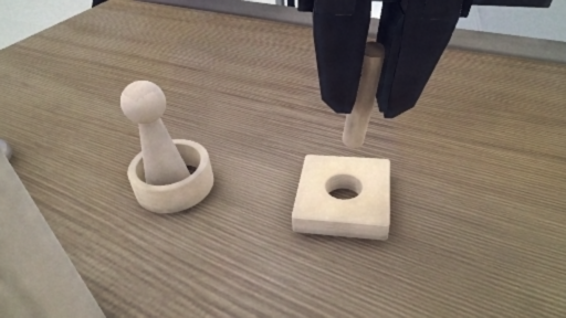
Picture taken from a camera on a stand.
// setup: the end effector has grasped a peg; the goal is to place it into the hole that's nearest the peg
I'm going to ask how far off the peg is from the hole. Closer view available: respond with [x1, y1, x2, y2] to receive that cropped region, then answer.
[250, 50, 460, 260]
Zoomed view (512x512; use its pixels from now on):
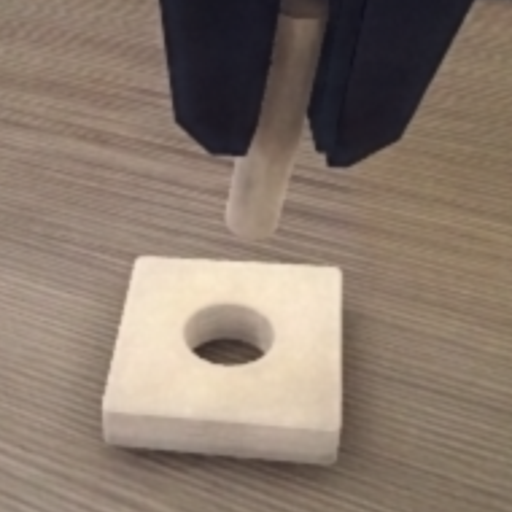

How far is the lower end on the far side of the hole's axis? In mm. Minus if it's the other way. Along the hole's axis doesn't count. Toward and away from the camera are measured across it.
-7

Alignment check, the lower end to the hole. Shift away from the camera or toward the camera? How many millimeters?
7 mm away

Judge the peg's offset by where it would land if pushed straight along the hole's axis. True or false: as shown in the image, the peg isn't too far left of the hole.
True

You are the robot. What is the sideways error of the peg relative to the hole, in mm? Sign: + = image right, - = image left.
+3 mm

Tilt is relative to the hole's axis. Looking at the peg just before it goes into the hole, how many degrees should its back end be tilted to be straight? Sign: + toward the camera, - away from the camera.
-11°

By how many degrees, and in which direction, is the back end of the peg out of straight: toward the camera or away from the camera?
11°, toward the camera
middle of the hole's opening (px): (229, 331)
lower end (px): (250, 222)
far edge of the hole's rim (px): (230, 301)
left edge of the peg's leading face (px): (224, 219)
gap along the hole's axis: 32 mm
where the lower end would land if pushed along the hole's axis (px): (244, 356)
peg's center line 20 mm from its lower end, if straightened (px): (255, 122)
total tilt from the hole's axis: 13°
